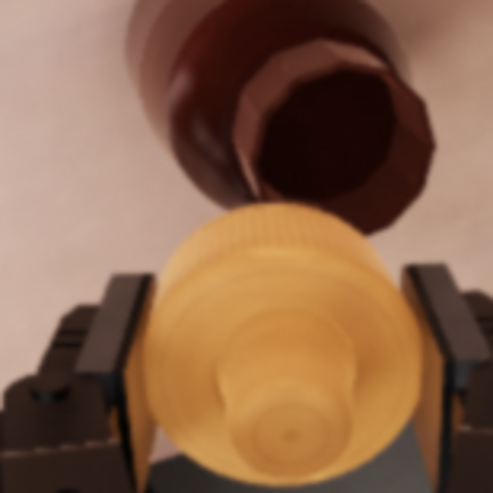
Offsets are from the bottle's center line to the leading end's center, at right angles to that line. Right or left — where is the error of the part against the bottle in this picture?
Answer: Left
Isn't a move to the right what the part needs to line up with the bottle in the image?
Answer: Yes
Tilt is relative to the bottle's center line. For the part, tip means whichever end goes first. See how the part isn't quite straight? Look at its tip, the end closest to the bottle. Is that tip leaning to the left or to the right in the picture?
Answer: Right
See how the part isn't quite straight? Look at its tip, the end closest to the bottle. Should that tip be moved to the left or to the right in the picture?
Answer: Left
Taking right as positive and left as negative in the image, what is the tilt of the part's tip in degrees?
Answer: 11°
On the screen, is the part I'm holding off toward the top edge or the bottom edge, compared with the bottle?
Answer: bottom
